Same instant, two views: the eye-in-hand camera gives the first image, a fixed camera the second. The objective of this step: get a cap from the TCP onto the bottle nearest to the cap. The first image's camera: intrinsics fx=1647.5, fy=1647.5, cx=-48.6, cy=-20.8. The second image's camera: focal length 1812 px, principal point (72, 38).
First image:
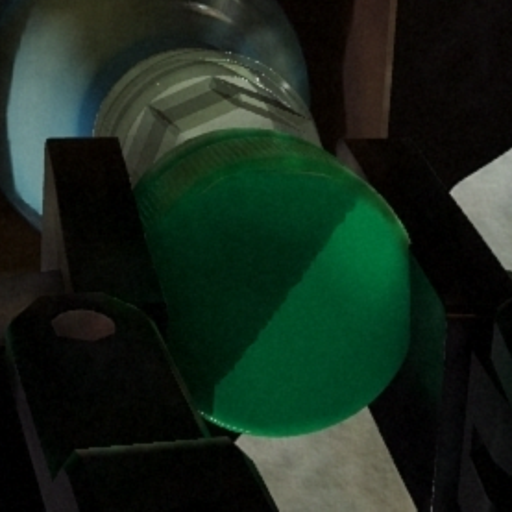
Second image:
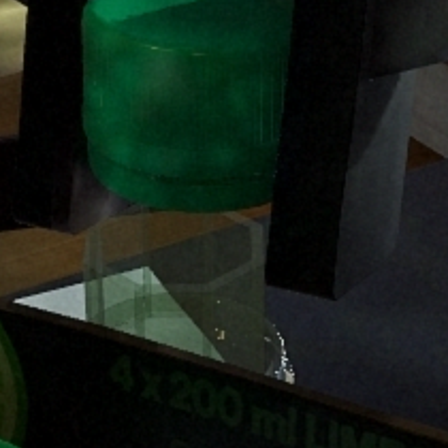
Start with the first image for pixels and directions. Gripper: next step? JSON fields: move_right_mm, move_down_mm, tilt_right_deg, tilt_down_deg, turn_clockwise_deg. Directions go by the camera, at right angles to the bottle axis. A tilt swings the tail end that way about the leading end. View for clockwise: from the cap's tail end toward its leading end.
{"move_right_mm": 1.9, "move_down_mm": -4.2, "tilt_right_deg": 1, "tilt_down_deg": 1, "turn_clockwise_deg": 0}
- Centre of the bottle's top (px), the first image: (240, 193)
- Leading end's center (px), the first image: (240, 253)
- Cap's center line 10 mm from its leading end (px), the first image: (261, 277)
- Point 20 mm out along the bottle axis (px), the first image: (285, 235)
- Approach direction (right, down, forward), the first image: [-0.03, -0.06, 1.00]
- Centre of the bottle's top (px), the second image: (174, 244)
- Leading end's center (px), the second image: (204, 155)
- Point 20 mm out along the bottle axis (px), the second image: (170, 77)
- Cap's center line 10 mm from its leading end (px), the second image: (203, 72)
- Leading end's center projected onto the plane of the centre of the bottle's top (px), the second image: (205, 229)
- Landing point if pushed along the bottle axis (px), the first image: (222, 233)
